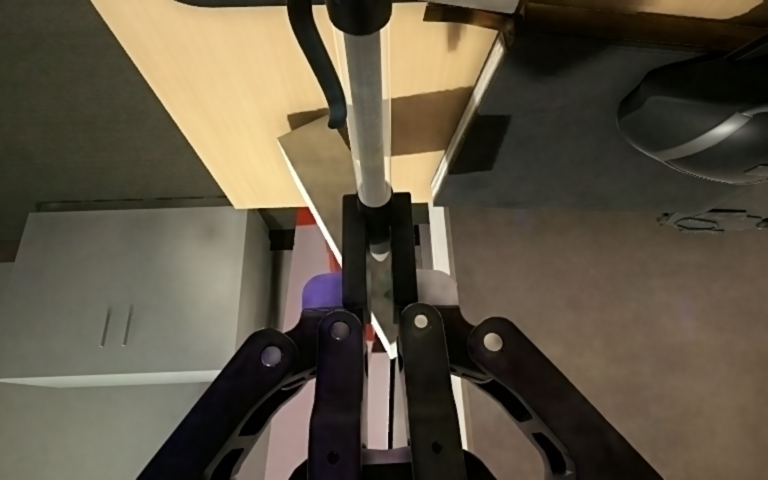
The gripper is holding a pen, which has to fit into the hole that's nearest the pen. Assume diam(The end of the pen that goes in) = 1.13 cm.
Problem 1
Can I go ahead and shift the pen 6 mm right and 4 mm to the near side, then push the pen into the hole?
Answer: Yes. It's already straight, so go ahead.
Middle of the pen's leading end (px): [380, 257]
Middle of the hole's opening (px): [396, 284]
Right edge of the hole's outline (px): [414, 283]
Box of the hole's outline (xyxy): [378, 267, 414, 301]
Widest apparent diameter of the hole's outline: 36 px
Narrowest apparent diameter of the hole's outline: 34 px
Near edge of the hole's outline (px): [397, 301]
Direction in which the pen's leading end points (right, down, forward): [0.02, 0.38, 0.93]
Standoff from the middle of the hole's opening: 25 mm
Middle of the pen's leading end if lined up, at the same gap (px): [396, 266]
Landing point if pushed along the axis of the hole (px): [382, 275]
